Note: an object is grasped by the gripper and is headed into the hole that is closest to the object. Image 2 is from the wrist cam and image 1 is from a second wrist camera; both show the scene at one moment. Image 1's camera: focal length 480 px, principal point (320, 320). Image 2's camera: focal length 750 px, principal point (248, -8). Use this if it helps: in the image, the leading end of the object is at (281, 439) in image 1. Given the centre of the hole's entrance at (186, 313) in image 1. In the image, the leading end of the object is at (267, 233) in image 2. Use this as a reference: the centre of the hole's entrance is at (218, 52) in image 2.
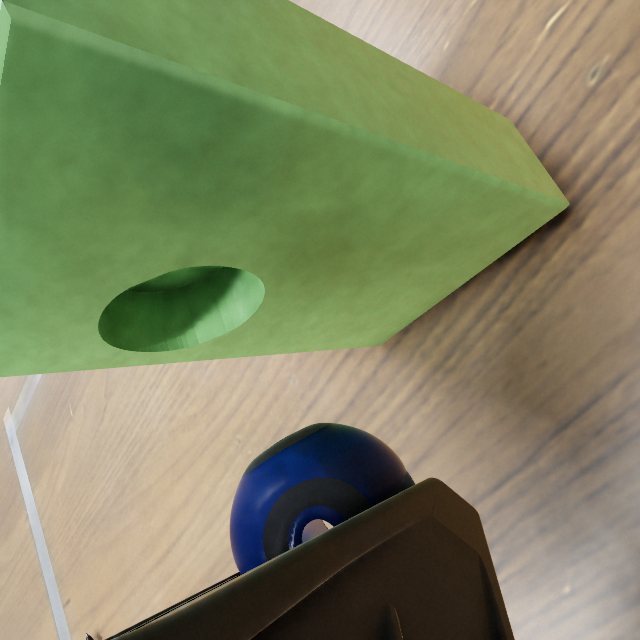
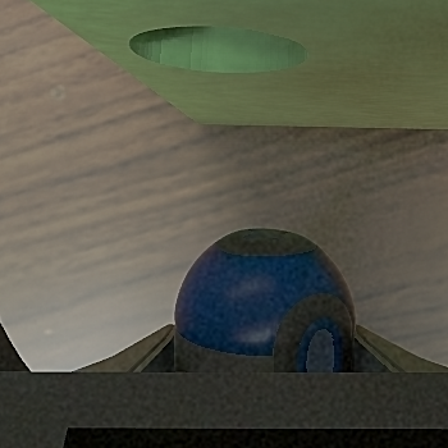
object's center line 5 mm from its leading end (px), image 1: (294, 463)
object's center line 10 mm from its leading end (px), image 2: (265, 287)
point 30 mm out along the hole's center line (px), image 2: (208, 208)
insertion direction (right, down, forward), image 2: [0.05, -0.94, 0.33]
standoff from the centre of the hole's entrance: 33.7 mm
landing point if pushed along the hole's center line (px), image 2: (273, 59)
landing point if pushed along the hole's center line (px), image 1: (229, 288)
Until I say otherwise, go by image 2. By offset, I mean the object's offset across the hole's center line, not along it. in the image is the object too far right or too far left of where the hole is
too far right
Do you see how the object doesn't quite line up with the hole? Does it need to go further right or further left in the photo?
It needs to go further left.
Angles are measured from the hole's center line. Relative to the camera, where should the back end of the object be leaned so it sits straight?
Toward the camera
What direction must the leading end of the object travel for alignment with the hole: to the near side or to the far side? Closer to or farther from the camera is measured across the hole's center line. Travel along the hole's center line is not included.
near side
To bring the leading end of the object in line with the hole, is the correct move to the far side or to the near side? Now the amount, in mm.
near side, 3.7 mm
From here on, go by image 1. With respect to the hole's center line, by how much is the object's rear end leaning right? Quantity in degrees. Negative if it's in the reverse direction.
+11
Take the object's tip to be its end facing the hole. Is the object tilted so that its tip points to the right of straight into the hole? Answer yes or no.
no
